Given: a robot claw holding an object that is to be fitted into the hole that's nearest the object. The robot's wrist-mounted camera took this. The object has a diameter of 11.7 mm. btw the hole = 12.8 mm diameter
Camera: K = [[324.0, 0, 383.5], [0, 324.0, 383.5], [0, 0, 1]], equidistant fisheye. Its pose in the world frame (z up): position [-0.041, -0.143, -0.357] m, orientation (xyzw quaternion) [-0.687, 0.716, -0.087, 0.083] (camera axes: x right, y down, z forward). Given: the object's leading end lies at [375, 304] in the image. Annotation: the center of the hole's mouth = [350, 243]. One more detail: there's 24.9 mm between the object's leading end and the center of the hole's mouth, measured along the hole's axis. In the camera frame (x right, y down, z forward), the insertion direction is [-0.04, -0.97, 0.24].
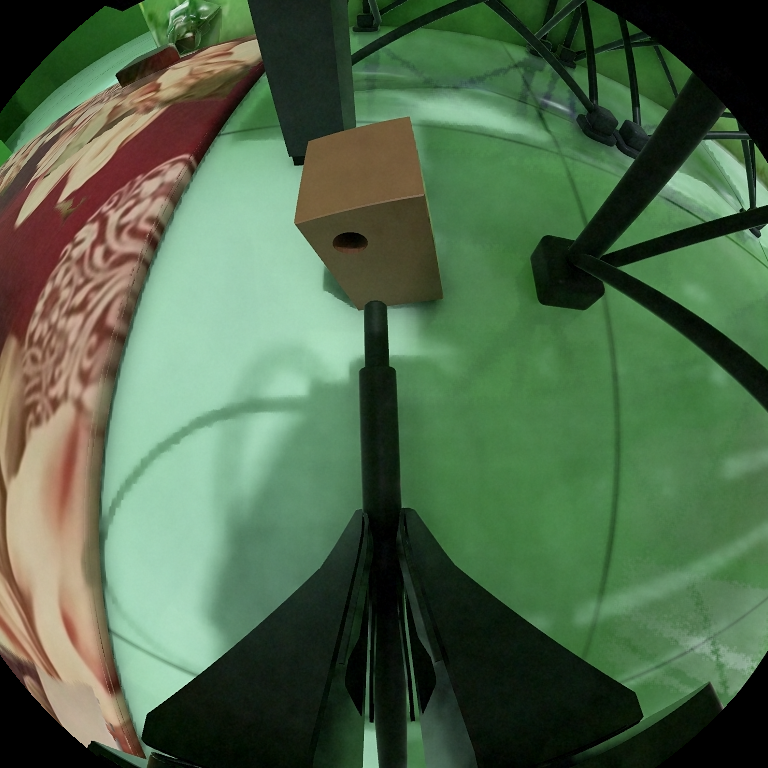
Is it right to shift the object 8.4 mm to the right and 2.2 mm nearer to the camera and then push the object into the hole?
Not yet. That move goes the wrong way. Shift the object 8.4 mm to the left and 2.2 mm nearer to the camera. Then push it straight in.

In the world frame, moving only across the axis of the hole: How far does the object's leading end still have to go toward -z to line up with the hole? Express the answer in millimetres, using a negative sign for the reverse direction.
-2.6

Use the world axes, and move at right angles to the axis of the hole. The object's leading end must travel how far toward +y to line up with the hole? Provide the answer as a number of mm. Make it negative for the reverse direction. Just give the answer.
8.3

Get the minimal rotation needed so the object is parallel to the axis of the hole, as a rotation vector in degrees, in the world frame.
[0, 1, 0]

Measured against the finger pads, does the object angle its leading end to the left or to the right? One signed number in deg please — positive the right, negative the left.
0

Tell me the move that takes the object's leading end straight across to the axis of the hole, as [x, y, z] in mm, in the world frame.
[0.0, 8.3, 2.6]

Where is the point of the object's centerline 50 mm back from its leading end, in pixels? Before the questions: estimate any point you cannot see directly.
[380, 458]

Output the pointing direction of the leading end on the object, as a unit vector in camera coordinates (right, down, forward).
[-0.04, -0.97, 0.22]

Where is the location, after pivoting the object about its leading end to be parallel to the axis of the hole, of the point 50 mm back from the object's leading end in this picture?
[381, 458]

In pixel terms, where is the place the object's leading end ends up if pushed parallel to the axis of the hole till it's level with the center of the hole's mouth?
[373, 246]

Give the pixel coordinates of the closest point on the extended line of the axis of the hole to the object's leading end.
[349, 302]
